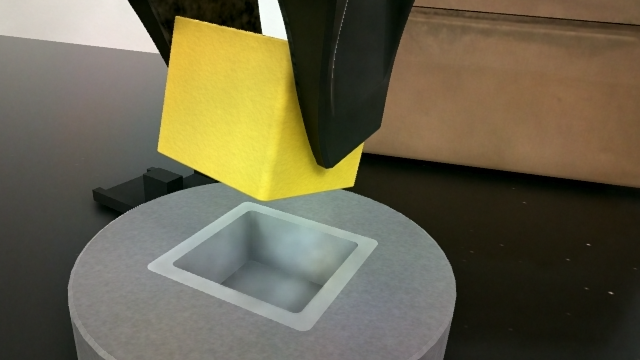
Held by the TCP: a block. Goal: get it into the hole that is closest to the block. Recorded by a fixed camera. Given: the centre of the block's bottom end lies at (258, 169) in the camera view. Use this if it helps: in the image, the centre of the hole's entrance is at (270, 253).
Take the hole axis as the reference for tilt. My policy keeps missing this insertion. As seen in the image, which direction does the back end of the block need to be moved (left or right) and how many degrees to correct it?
Left, 9 degrees
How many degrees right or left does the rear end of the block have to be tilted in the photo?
9° left.
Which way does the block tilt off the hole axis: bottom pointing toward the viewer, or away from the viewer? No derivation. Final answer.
toward
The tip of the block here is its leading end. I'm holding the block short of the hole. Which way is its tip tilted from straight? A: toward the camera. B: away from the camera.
A
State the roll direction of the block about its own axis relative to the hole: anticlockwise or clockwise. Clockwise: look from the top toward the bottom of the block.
clockwise
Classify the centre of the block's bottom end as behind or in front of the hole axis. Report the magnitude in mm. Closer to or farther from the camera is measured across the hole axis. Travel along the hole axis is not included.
in front, 3.0 mm
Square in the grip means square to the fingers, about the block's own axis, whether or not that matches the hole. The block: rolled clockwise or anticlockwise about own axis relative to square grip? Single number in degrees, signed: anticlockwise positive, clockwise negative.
-1
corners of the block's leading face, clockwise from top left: (154, 150), (255, 146), (355, 186), (262, 203)
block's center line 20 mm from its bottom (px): (274, 87)
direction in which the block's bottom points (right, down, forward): [-0.21, 0.94, 0.25]
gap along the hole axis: 25.9 mm
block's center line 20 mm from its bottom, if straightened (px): (259, 87)
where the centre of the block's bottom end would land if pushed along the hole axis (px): (257, 259)
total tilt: 12°
